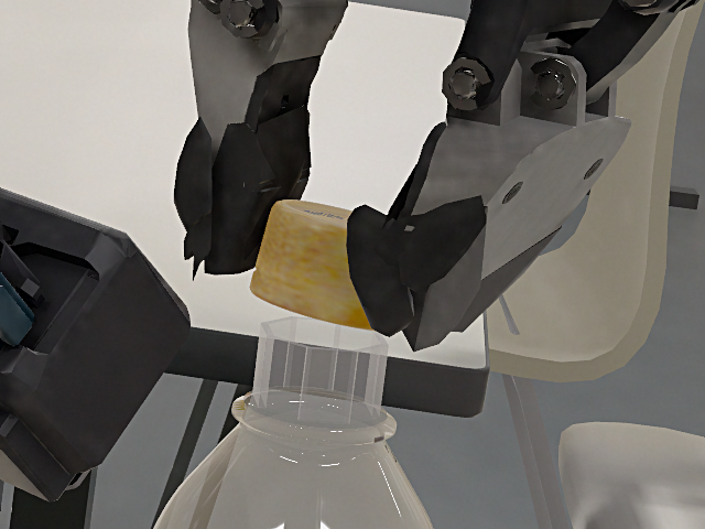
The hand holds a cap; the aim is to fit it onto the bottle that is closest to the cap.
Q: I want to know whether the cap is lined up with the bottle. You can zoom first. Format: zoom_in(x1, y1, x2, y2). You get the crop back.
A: zoom_in(230, 180, 480, 430)
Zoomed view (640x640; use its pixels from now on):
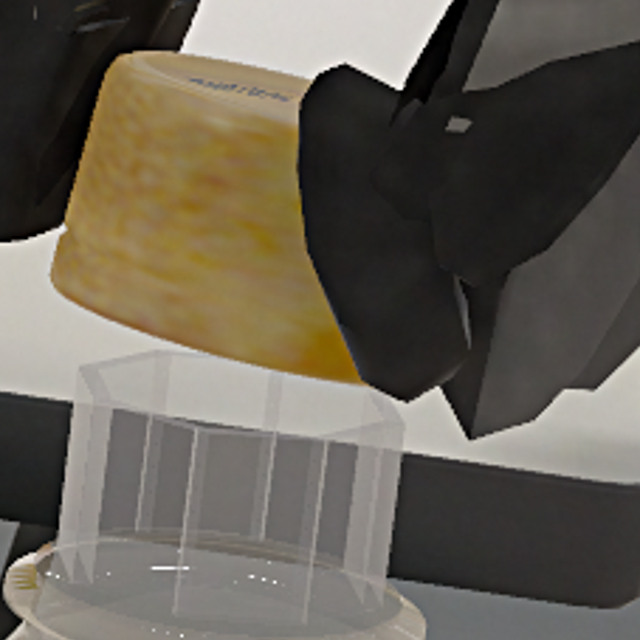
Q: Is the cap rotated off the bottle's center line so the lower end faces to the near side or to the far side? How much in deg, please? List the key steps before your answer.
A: Lower end at (245, 331)
10 mm back along its center line: (280, 196)
If it were straight, that would be at (263, 196)
The difference has a component of 3.1 px to the far side
At about 3.23 px/mm, that's 3.1 / 3.23 = 1.0 mm
Its top leans asin(1.0 / 10) = 6° that way, so its lower end points to the near side
Answer: Near side, 6°
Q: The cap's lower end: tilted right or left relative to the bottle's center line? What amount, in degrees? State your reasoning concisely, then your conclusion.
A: Lower end at (245, 331)
10 mm back along its center line: (280, 196)
If it were straight, that would be at (263, 196)
The difference has a component of 17.2 px right
At about 14.09 px/mm, that's 17.2 / 14.09 = 1.2 mm
Its top leans asin(1.2 / 10) = 7° that way, so its lower end points left
Answer: Left, 7°
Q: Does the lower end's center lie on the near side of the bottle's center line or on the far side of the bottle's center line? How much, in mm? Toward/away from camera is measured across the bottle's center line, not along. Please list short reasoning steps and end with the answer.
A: Lower end at (245, 331), bottle at (239, 393)
Gap along the axis ≈ 3.2 mm
Pushed straight on, it lands at (240, 374)
Its miss has a component of 18.4 px to the far side
Scale that way ≈ 3.6 px/mm
Offset = 18.4 / 3.6 = 5.1 mm
Answer: Far side, 5.1 mm
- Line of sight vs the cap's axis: 81°
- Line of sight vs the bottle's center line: 75°
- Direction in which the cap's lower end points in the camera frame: [-0.25, 0.96, 0.13]
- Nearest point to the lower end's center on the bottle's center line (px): (245, 349)
